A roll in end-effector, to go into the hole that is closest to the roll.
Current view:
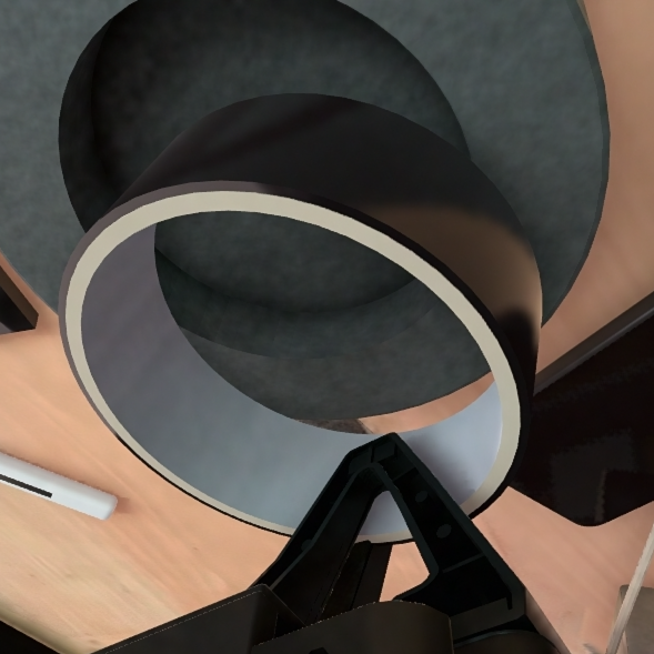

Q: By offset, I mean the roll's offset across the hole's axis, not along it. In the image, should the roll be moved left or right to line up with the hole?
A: Left

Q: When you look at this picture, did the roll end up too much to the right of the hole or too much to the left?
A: right

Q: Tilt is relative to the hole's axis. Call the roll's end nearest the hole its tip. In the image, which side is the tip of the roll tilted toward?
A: Right

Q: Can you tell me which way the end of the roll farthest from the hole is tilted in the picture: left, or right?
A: Left

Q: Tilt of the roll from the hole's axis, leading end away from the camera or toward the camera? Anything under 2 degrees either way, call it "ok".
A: ok

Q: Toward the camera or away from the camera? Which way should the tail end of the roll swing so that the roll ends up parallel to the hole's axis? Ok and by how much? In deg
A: Away, 1 degree

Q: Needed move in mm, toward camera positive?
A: 7.4 mm

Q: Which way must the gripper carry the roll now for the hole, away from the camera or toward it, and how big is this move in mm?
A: Toward the camera, 7.4 mm.

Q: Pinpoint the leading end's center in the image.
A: (328, 305)

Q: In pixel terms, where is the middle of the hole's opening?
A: (266, 210)

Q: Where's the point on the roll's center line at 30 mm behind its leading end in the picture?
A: (283, 406)

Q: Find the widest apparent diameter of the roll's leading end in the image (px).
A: 424 px

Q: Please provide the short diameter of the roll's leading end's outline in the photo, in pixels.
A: 331 px

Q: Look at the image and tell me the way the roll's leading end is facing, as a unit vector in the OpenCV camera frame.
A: [0.25, -0.71, 0.65]

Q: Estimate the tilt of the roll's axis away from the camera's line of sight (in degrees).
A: 40 degrees

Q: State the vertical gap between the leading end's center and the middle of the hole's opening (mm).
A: 14.3 mm

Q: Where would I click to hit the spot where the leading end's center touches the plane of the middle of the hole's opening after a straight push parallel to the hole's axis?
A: (337, 263)

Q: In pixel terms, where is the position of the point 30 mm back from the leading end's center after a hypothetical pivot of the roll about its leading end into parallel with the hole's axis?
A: (304, 415)
